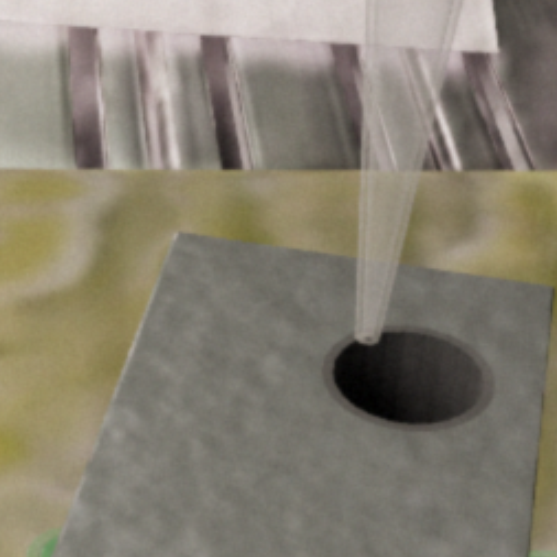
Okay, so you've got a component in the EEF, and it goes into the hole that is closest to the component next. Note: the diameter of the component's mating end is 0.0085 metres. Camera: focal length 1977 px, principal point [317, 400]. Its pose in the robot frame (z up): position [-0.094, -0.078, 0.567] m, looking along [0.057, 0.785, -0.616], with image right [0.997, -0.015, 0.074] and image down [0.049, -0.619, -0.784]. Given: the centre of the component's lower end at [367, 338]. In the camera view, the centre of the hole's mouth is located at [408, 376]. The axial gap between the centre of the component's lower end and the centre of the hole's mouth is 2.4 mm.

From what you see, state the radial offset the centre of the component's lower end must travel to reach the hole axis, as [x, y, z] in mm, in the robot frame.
[3.6, -1.8, 0.0]

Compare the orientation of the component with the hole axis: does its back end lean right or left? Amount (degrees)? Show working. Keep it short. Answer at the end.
Leading end at [367, 338]
20 mm back along its center line: [397, 117]
If it were straight, that would be at [390, 130]
The difference has a component of 5.6 px right
At about 12.89 px/mm, that's 5.6 / 12.89 = 0.4 mm
Its back end leans asin(0.4 / 20) = 1° that way, so its leading end points left
So: right, 1°

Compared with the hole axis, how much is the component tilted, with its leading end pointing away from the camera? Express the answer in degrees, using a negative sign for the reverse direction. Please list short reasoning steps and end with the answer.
Leading end at [367, 338]
20 mm back along its center line: [397, 117]
If it were straight, that would be at [390, 130]
The difference has a component of 14.7 px away from the camera
At about 6.49 px/mm, that's 14.7 / 6.49 = 2.3 mm
Its back end leans asin(2.3 / 20) = 7° that way, so its leading end points towards the camera
So: -7

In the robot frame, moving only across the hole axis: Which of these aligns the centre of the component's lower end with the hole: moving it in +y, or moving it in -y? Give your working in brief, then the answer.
Move right ≈ 3.8 mm, along [0.99, -0.11, 0.00]
Move away from the camera ≈ -1.4 mm, along [0.11, 0.99, 0.00]
y: 3.8 × -0.11 + -1.4 × 0.99 = -1.8 mm
So: -y

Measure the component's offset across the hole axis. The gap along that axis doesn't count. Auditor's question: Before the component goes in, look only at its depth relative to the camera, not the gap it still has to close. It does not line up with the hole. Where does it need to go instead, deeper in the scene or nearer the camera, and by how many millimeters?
Nearer the camera, 1.4 mm

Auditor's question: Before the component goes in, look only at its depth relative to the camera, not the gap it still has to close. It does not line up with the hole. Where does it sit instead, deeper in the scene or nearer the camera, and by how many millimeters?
Deeper in the scene, 1.4 mm

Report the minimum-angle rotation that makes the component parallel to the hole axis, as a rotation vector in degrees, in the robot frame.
[6, -2, 0]

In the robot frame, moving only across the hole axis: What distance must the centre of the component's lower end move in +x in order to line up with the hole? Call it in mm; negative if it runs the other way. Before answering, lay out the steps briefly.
Move right ≈ 3.8 mm, along [0.99, -0.11, 0.00]
Move away from the camera ≈ -1.4 mm, along [0.11, 0.99, 0.00]
x: 3.8 × 0.99 + -1.4 × 0.11 = 3.6 mm
So: 3.6
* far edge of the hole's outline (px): [413, 332]
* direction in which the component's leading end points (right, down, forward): [-0.11, 0.85, 0.52]
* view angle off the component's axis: 60°
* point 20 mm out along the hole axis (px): [435, 171]
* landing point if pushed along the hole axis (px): [364, 361]
